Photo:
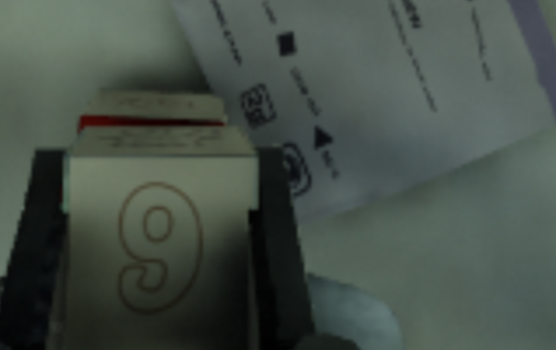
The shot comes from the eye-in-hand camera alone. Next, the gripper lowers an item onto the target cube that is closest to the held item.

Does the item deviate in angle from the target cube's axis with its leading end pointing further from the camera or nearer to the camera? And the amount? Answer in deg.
4.3° further

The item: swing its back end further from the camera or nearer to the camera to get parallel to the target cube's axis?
further

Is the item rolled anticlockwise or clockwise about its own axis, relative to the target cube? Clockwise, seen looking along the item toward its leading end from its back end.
anticlockwise
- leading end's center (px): (162, 209)
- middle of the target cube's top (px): (149, 196)
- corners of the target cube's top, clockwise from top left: (78, 114), (227, 120), (221, 280), (69, 274)
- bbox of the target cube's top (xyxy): [69, 114, 227, 280]
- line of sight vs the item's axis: 12.8°
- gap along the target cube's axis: 6.8 mm
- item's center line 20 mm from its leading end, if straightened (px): (157, 248)
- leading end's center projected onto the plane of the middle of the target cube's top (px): (164, 198)
